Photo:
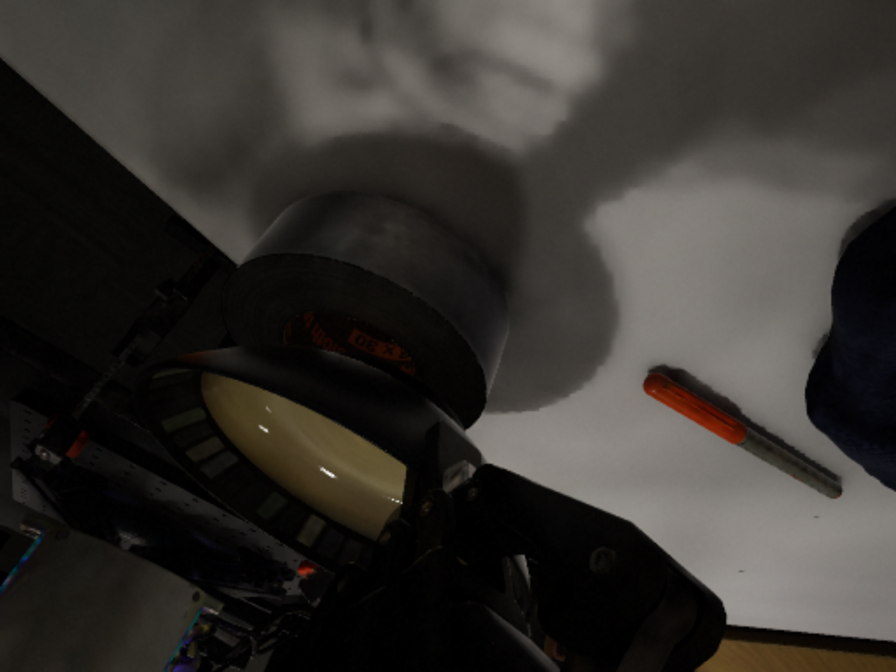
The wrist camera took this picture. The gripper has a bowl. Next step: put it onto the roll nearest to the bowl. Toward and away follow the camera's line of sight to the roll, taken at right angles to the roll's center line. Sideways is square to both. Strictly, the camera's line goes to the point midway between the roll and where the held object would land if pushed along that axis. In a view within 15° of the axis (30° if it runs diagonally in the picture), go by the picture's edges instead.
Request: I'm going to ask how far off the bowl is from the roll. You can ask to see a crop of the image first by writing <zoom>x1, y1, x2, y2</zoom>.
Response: <zoom>90, 130, 620, 660</zoom>
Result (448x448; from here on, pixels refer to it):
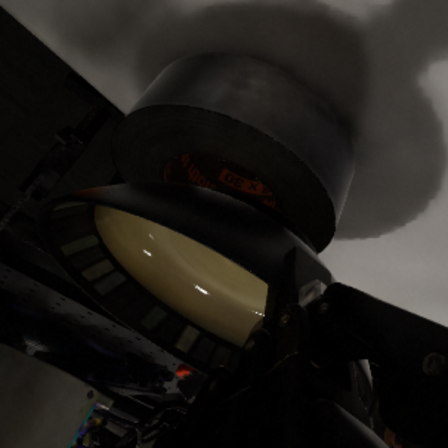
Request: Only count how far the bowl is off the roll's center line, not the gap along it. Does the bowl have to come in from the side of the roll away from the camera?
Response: Yes
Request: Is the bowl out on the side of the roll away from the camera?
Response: Yes
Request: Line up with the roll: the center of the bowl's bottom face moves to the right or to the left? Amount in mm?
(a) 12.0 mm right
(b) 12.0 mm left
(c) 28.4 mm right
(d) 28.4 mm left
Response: d
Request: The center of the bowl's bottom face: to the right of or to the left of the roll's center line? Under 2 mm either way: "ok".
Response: Right
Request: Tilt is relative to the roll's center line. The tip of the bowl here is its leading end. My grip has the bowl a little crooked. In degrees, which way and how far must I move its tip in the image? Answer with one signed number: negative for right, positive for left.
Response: 7°
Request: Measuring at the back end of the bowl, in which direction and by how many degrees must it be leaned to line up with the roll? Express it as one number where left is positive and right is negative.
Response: -7°
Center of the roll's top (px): (221, 197)
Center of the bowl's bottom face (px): (250, 241)
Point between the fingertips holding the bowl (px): (300, 268)
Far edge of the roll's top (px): (202, 244)
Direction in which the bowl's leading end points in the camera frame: [0.40, -0.68, 0.61]
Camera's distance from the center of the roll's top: 28.3 cm
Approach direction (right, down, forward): [0.30, -0.73, 0.61]
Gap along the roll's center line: 11.9 mm
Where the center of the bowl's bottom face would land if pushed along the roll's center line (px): (257, 226)
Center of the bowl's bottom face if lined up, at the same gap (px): (213, 212)
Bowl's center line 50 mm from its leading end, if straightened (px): (217, 314)
